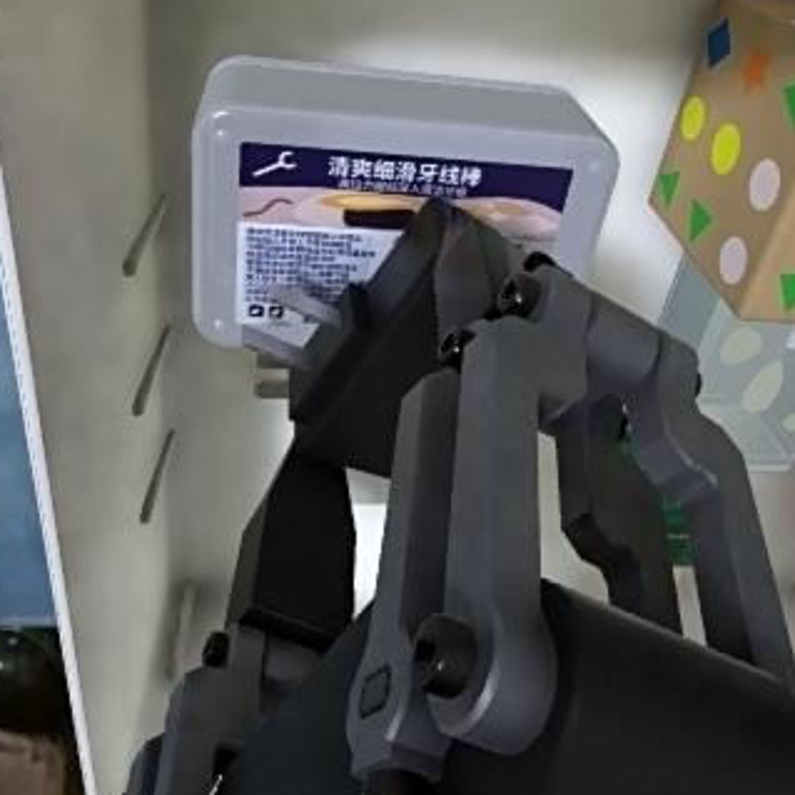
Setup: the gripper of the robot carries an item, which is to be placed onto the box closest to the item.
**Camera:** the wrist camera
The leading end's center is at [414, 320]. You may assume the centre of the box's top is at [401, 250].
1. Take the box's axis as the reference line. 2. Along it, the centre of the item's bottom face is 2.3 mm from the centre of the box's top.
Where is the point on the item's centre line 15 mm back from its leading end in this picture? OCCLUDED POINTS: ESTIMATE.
[423, 360]

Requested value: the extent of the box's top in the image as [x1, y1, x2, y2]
[191, 102, 631, 363]

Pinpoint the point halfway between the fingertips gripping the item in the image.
[389, 315]

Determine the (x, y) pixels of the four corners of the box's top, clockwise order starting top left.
[191, 102], [631, 141], [562, 363], [192, 348]

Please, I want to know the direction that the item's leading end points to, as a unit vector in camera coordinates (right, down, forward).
[-0.12, -0.56, 0.82]

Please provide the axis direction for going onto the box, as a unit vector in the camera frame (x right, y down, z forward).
[-0.11, -0.55, 0.83]

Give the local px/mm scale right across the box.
4.5

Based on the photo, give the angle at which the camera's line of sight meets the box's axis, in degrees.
31°

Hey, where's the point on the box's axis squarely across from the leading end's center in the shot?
[402, 255]

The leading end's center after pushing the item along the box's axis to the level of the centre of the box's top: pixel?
[413, 314]

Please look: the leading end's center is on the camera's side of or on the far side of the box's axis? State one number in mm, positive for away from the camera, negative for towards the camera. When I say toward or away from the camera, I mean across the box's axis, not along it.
+17.9
